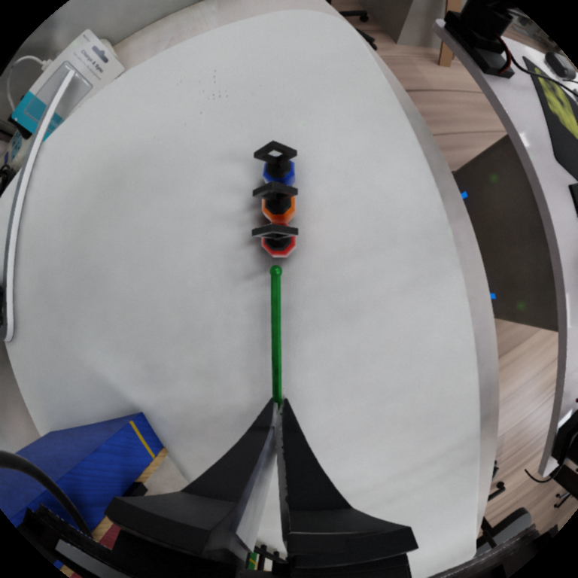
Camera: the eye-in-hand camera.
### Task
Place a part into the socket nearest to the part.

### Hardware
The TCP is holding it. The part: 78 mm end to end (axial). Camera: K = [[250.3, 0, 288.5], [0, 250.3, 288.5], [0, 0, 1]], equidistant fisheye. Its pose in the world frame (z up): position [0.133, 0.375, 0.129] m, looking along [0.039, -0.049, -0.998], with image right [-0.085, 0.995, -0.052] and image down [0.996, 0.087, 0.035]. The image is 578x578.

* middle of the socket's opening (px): (274, 195)
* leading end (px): (275, 264)
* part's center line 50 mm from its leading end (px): (277, 382)
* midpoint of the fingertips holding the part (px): (278, 407)
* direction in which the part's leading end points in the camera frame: [-0.01, -1.00, 0.02]
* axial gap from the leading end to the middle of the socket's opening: 28.9 mm
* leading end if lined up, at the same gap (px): (274, 264)
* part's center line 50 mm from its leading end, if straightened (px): (277, 380)
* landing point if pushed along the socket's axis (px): (275, 197)

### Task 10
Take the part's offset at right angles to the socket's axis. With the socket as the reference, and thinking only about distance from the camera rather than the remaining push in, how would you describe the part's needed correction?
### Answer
Closer to the camera

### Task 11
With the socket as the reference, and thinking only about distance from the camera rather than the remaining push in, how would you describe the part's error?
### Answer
Further from the camera than the target

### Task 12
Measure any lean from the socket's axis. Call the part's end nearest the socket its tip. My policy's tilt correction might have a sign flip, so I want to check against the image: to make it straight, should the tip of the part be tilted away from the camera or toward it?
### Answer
The tip should be tilted toward the camera.

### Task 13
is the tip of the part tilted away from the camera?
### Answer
yes

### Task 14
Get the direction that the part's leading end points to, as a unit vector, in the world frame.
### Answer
[-0.99, -0.09, -0.05]

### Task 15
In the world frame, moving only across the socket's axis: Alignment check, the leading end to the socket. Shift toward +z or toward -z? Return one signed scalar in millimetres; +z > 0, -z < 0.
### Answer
3.1

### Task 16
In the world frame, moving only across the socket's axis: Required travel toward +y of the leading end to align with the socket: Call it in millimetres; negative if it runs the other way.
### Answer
0.0

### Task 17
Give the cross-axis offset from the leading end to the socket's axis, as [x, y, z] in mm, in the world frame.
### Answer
[0.0, 0.0, 3.1]
